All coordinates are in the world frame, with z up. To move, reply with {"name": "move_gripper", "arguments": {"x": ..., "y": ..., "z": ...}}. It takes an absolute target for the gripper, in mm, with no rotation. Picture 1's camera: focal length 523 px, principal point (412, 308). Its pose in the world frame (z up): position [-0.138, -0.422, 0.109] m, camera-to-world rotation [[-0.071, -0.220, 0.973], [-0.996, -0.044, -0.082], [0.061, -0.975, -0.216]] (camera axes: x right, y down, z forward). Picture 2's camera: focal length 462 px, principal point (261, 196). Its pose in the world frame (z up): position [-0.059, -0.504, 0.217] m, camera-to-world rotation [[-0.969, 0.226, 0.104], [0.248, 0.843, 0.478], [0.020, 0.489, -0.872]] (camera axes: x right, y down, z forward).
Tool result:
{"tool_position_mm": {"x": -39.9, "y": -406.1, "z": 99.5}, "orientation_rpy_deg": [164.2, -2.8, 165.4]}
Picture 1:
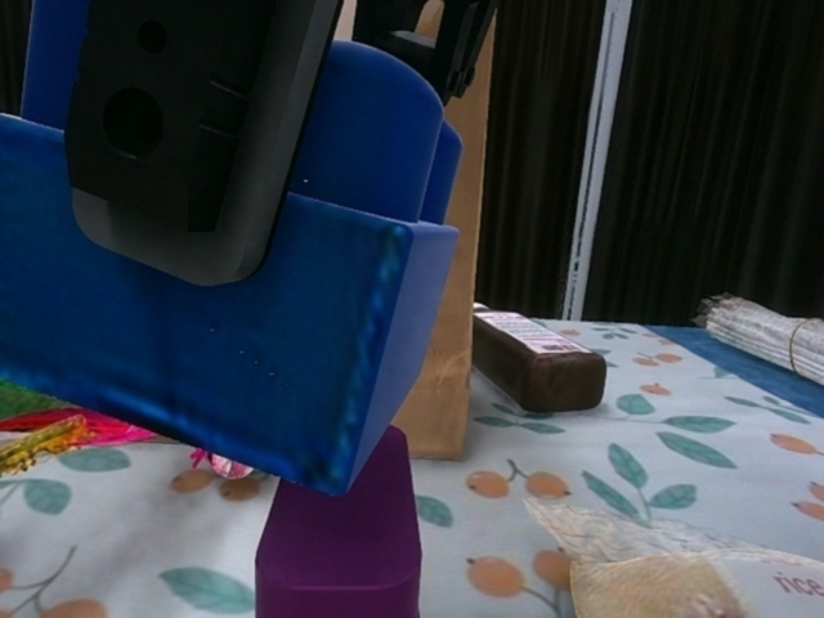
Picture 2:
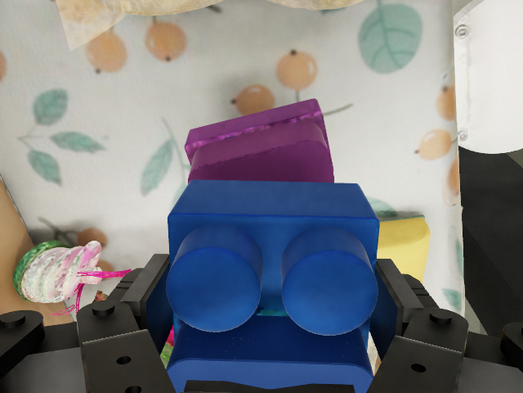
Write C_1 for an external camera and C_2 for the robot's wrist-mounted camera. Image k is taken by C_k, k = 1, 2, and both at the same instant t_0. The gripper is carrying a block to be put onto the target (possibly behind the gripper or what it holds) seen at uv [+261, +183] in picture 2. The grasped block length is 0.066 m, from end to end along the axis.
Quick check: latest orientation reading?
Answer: [164.2, -2.8, 165.4]
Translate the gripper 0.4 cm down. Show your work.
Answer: Now at {"x": -39.9, "y": -406.1, "z": 99.5}
Move by {"x": 0.0, "y": 0.0, "z": -4.0}
x: -39.9 + 0.0 = -39.9
y: -406.1 + 0.0 = -406.1
z: 99.5 - 4.0 = 95.5
Answer: {"name": "move_gripper", "arguments": {"x": -39.9, "y": -406.1, "z": 95.5}}
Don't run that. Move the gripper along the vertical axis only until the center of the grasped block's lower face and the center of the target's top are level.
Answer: {"name": "move_gripper", "arguments": {"x": -39.9, "y": -406.1, "z": 76.1}}
